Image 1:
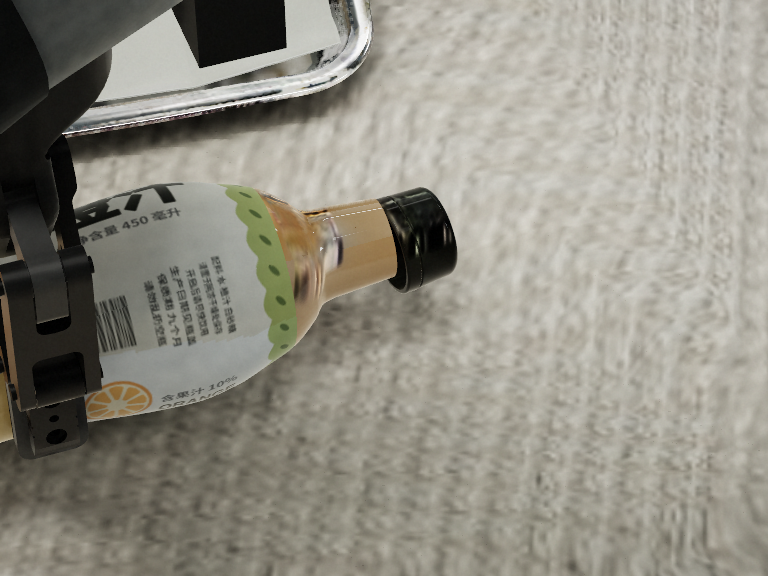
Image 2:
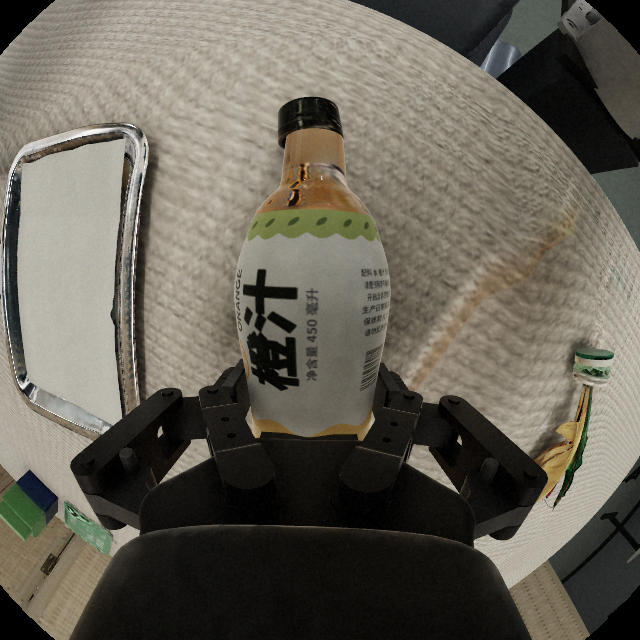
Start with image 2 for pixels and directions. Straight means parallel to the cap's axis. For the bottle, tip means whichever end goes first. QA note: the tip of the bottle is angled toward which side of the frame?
Right
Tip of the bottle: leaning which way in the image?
Right
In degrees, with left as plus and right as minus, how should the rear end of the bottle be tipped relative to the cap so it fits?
-6°
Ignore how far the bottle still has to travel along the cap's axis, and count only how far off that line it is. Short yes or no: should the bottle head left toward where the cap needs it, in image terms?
Yes
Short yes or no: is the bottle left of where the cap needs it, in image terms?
No
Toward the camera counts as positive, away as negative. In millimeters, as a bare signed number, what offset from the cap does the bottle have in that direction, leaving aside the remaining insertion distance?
7.0
